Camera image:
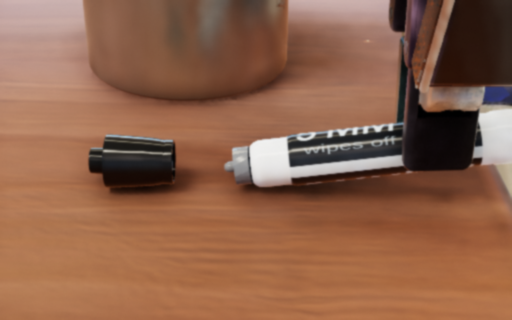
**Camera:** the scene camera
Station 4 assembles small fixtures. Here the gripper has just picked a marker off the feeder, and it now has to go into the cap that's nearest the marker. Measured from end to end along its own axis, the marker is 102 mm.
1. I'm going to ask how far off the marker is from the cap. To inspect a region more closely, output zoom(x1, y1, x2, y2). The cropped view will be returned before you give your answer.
zoom(120, 30, 370, 280)
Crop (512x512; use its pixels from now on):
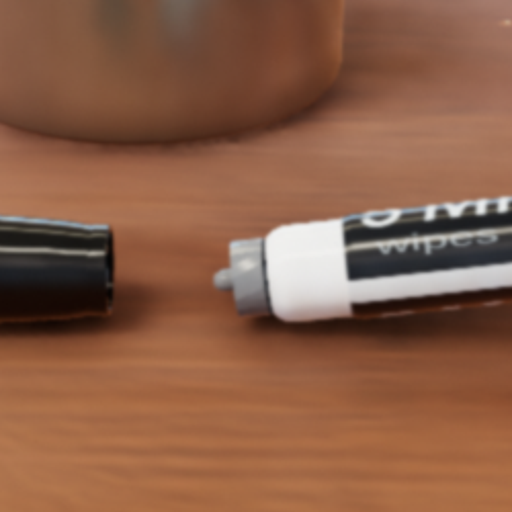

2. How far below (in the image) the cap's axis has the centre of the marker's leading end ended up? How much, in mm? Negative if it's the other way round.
+1.7

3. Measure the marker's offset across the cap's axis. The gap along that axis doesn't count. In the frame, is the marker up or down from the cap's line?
It's down from the line in the frame.

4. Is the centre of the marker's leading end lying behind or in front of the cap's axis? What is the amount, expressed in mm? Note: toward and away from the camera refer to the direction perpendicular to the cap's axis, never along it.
Unclear from this view: somewhere between 3.0 mm in front and 15.0 mm behind. I'd look again from closer, or from another side.

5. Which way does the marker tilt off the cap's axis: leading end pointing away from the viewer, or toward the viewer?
away

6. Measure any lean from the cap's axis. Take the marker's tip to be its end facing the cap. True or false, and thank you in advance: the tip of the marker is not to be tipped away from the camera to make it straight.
True

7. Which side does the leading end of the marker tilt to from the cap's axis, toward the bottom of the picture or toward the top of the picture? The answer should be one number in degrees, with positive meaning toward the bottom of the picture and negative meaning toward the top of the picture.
+7.2

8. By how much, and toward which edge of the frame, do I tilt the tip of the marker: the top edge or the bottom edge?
7.2° toward the top edge

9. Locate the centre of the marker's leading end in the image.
[213, 282]

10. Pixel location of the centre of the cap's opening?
[110, 270]

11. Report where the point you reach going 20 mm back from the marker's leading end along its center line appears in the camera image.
[330, 269]

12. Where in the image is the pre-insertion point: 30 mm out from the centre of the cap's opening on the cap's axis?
[288, 273]

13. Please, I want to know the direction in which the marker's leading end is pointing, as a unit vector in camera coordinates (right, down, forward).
[-0.99, 0.11, 0.08]

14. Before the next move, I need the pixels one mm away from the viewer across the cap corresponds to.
0.5

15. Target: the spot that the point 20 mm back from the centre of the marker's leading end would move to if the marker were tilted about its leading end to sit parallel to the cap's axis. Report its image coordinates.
[331, 284]

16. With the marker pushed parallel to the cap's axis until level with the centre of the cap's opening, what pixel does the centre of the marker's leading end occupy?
[110, 280]
